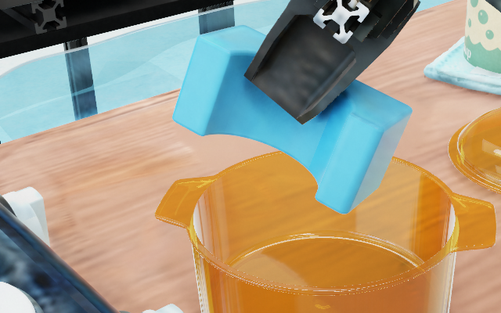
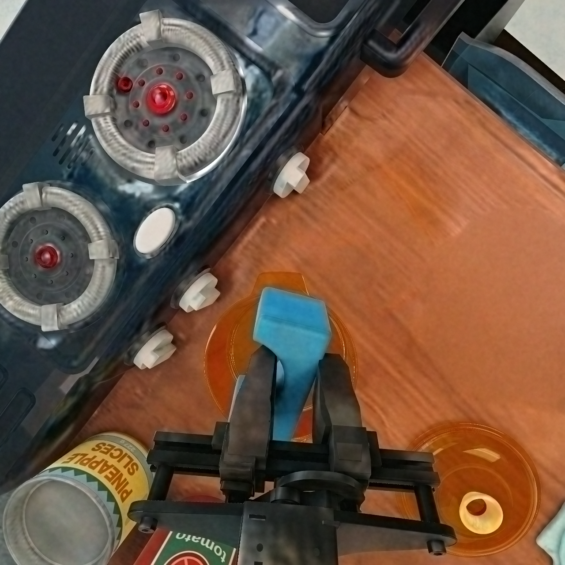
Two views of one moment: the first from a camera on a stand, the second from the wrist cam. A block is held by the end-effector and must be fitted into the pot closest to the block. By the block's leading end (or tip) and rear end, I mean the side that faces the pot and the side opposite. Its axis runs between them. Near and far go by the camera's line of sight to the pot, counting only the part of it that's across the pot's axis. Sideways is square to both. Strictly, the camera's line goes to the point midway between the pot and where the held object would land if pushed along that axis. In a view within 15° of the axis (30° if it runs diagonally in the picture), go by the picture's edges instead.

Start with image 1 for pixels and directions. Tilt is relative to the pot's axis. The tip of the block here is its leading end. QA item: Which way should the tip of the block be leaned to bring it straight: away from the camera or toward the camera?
The tip should be leaned 2.4° away from the camera.

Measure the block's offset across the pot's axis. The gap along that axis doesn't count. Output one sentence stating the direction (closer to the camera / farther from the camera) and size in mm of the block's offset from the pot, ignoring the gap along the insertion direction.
The block is 4.5 mm farther from the camera.

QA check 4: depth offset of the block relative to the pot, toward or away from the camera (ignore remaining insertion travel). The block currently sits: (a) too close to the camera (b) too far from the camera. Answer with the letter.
b

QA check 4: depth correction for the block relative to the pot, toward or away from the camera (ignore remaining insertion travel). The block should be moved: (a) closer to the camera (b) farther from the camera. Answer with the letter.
a

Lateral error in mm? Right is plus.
-14.7 mm

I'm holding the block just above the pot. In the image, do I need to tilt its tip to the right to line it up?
Yes
